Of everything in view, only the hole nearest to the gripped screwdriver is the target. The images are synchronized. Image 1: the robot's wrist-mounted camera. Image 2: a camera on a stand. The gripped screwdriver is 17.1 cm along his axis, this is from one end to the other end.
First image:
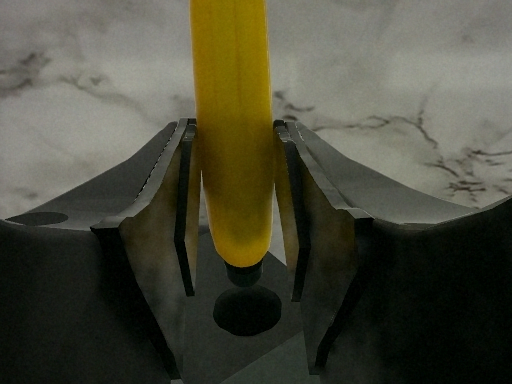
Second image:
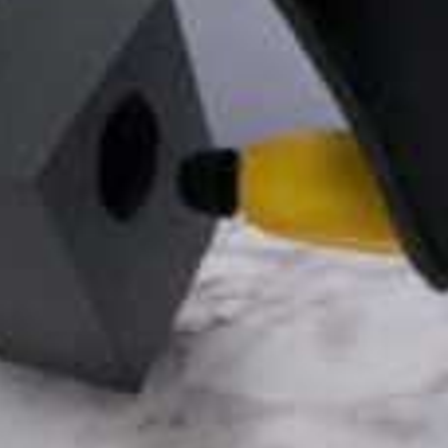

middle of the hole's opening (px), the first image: x=247, y=308
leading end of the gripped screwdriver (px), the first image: x=244, y=278
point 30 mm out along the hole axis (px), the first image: x=242, y=238
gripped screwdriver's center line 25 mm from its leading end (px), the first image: x=241, y=222
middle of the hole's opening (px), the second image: x=130, y=158
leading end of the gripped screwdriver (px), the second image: x=184, y=182
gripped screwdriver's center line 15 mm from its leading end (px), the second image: x=265, y=185
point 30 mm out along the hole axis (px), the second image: x=291, y=178
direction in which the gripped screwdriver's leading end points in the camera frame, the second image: [-0.86, -0.08, 0.51]
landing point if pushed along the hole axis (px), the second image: x=130, y=175
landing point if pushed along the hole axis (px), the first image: x=246, y=301

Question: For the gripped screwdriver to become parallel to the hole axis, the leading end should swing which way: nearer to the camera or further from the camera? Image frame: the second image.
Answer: nearer

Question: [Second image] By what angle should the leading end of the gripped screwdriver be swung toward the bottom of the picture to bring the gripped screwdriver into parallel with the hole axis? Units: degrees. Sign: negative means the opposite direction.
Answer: -5

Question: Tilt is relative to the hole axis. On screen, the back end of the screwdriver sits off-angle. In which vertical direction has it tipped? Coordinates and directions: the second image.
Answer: Up

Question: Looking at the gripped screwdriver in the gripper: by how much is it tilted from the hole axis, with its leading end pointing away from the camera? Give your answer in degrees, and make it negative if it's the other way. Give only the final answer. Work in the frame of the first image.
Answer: 5

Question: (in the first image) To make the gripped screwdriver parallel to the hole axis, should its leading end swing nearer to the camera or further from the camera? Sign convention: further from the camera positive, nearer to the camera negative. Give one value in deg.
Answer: -5
